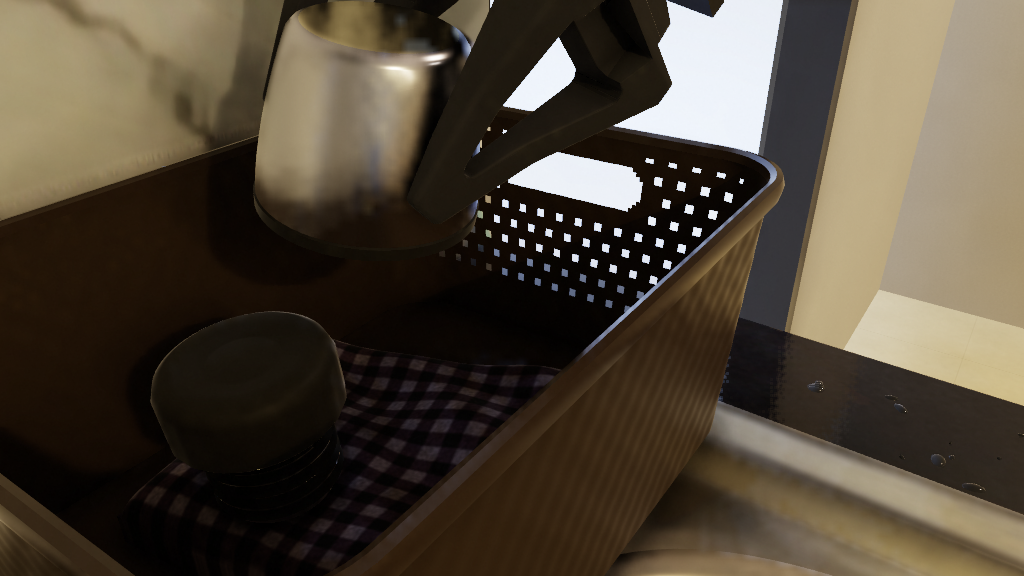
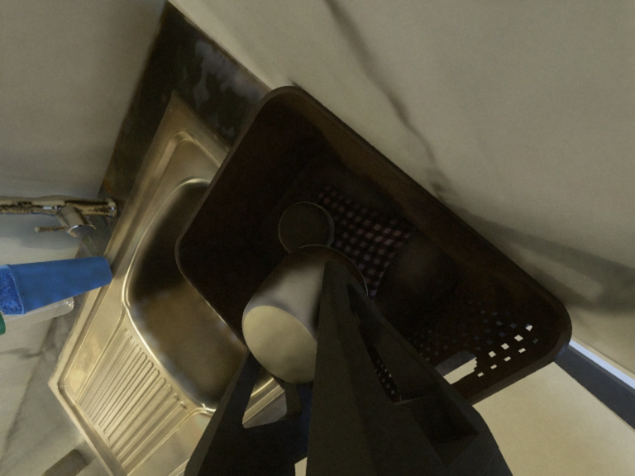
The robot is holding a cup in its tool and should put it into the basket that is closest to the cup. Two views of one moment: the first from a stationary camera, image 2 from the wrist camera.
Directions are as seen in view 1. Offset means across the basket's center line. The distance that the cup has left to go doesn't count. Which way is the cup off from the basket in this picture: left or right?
right
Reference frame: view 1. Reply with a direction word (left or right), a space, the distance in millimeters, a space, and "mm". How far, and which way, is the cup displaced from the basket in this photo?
right 1.0 mm
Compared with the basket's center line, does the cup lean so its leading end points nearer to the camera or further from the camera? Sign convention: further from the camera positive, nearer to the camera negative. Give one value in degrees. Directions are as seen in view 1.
7
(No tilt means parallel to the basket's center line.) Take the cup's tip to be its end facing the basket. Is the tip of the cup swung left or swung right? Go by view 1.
It's swung left.
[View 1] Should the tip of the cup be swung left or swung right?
It should be swung right.
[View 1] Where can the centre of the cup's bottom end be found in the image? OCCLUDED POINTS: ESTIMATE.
(368, 202)
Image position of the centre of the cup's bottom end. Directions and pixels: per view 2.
(321, 287)
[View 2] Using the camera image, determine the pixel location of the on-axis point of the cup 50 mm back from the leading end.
(282, 341)
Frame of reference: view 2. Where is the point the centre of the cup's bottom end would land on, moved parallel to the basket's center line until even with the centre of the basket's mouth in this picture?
(323, 284)
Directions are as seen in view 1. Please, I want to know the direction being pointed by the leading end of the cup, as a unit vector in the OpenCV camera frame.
[-0.17, 0.81, 0.56]
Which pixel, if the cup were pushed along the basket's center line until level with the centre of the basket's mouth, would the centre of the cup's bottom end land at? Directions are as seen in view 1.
(370, 220)
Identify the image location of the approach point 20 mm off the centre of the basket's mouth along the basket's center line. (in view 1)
(361, 161)
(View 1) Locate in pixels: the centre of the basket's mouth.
(367, 224)
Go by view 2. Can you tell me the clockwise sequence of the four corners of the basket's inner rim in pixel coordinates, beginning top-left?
(279, 76), (588, 333), (353, 457), (174, 255)
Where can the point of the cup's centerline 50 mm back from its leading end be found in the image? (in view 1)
(381, 36)
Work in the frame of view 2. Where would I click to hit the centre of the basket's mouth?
(319, 283)
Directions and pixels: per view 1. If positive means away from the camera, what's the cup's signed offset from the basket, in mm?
+2.8 mm
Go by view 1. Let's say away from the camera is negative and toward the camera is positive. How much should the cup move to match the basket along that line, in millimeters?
+2.8 mm
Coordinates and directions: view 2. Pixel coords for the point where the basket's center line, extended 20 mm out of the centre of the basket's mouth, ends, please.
(310, 294)
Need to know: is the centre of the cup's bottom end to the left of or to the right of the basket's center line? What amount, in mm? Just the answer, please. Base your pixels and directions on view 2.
right, 2.9 mm
